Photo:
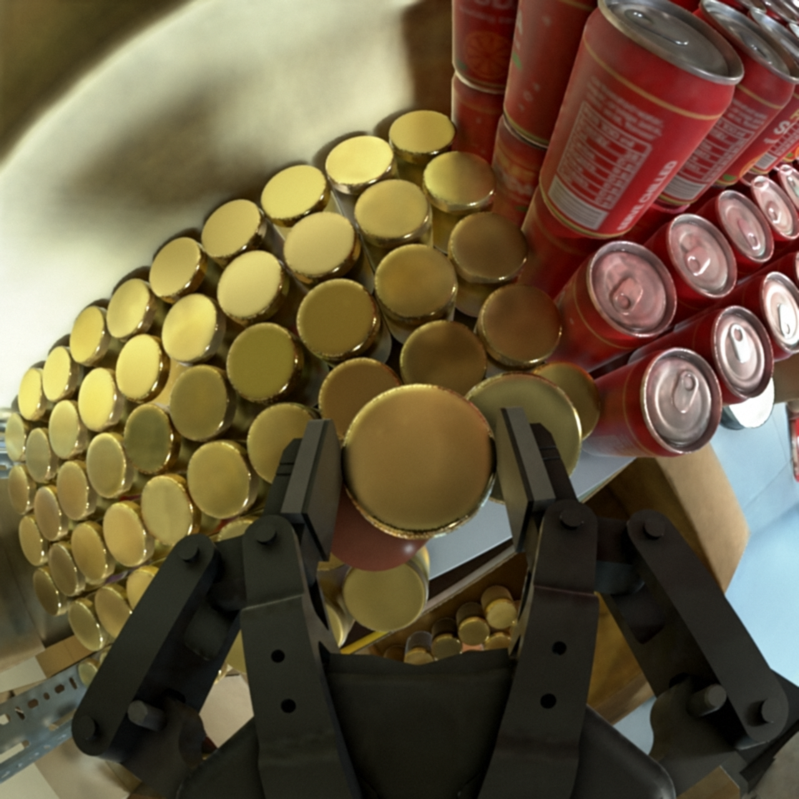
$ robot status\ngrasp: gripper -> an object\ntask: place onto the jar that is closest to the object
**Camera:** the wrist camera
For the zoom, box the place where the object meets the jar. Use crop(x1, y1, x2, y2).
crop(250, 270, 590, 610)
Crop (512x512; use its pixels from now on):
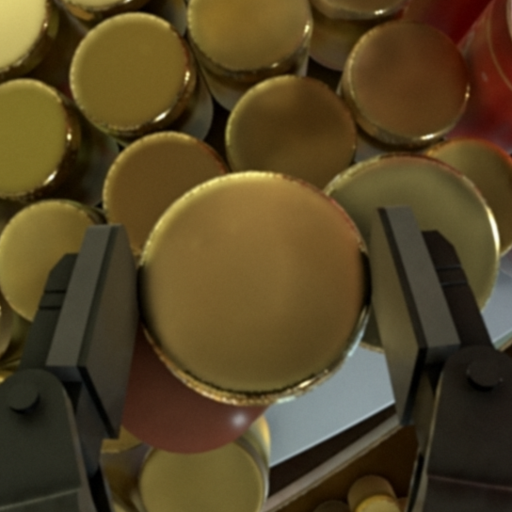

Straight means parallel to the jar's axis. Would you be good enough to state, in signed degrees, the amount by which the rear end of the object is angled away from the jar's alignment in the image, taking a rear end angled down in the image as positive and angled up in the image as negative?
-17°

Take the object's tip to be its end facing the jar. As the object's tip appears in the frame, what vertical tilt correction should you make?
Tip tilted up

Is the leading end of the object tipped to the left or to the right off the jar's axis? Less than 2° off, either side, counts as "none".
none

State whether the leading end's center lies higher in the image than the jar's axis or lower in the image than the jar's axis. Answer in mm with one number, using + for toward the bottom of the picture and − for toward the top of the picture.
-20.9

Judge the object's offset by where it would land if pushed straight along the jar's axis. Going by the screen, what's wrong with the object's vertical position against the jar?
It's high
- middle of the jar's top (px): (182, 371)
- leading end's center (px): (254, 290)
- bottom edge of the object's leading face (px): (253, 406)
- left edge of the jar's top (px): (97, 367)
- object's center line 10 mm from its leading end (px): (252, 278)
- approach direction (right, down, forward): [0.09, 0.11, 0.99]
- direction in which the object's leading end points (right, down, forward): [0.09, 0.39, 0.92]
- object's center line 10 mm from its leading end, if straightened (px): (252, 293)
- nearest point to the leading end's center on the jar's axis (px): (174, 380)
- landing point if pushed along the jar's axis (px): (256, 287)
